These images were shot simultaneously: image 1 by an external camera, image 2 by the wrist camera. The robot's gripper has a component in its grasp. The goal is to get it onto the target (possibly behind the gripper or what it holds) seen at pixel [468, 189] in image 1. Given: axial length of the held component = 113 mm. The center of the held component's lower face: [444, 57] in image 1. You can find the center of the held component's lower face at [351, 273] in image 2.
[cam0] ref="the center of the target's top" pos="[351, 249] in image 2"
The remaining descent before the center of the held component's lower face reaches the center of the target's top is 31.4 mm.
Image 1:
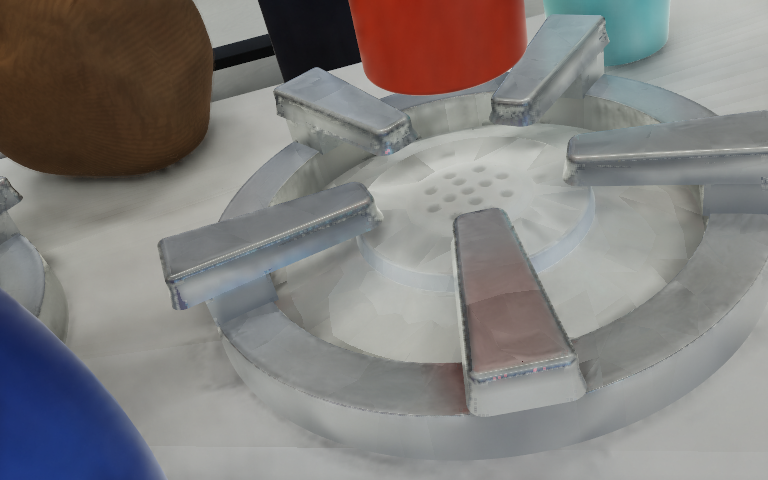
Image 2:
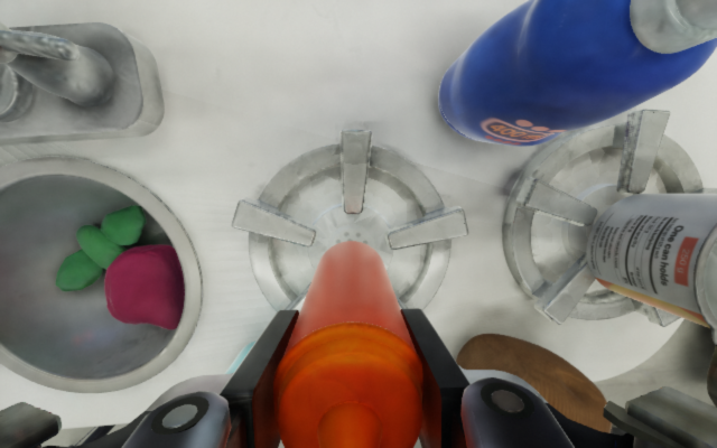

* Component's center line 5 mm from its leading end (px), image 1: [441, 35]
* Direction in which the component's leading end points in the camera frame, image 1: [0.19, 0.77, 0.61]
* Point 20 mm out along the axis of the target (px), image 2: [351, 258]
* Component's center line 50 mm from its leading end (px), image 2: [350, 318]
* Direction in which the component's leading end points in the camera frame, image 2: [-0.02, -0.13, 0.99]
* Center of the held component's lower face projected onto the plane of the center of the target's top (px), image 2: [350, 256]
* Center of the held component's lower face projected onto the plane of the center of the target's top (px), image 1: [465, 178]
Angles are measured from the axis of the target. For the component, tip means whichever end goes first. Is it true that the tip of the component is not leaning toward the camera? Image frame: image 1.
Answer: Yes
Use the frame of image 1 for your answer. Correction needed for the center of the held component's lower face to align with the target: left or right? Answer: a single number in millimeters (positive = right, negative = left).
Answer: 0.2
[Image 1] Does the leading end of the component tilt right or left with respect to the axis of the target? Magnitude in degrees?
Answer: Left, 1°
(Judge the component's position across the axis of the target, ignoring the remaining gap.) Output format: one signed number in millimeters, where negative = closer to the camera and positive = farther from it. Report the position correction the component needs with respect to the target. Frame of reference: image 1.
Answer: -5.0
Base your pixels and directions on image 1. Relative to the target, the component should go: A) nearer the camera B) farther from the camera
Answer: A
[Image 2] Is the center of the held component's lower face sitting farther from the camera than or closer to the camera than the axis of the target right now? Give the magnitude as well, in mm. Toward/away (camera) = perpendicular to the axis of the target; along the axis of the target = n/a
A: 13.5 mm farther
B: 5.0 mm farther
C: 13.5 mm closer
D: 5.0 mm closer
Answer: B
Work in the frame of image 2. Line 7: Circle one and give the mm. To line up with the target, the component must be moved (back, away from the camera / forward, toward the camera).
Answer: Forward, toward the camera, 5.0 mm
